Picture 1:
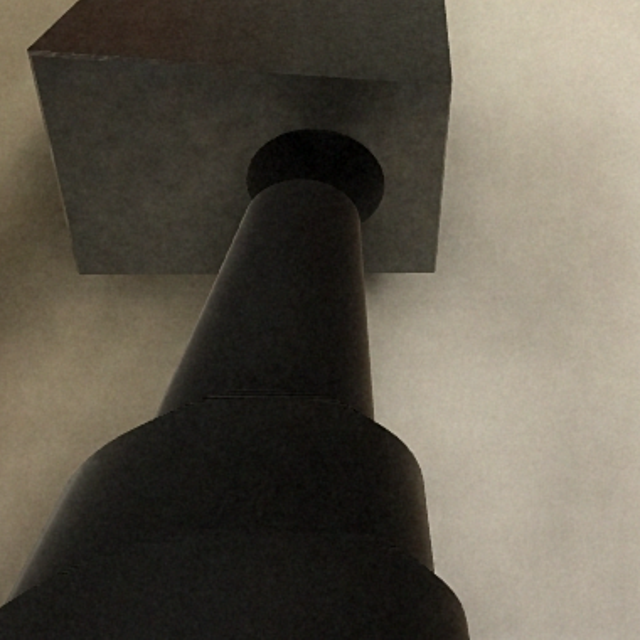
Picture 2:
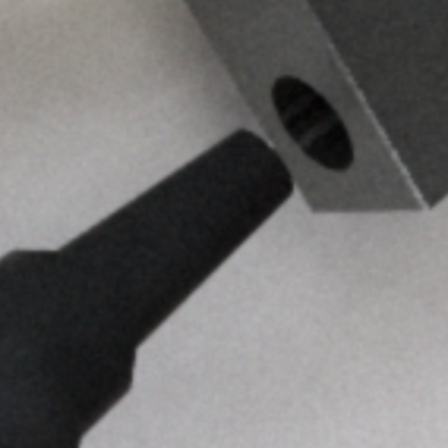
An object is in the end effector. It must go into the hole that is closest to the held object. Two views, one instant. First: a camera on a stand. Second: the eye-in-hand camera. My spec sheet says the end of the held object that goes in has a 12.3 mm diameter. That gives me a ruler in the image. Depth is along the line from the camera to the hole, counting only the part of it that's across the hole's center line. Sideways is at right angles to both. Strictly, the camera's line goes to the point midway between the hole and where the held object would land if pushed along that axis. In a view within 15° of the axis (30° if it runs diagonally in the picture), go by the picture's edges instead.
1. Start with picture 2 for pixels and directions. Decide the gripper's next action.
Move the object 2 mm away from the viewer. Then push it straight in.
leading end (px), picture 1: (303, 222)
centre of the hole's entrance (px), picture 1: (317, 184)
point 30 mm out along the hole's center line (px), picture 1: (272, 417)
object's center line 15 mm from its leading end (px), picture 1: (284, 339)
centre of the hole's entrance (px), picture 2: (312, 123)
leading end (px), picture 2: (262, 164)
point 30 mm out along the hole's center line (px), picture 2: (120, 270)
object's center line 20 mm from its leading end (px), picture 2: (134, 267)
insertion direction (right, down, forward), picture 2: [0.72, -0.55, 0.42]
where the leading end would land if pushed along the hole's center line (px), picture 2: (318, 121)
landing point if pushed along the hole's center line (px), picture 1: (314, 170)
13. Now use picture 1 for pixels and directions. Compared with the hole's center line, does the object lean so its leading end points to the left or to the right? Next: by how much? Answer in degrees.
1° left
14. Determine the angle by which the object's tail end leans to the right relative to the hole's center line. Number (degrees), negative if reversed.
1
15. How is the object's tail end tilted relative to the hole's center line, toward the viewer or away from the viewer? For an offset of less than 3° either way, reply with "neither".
neither
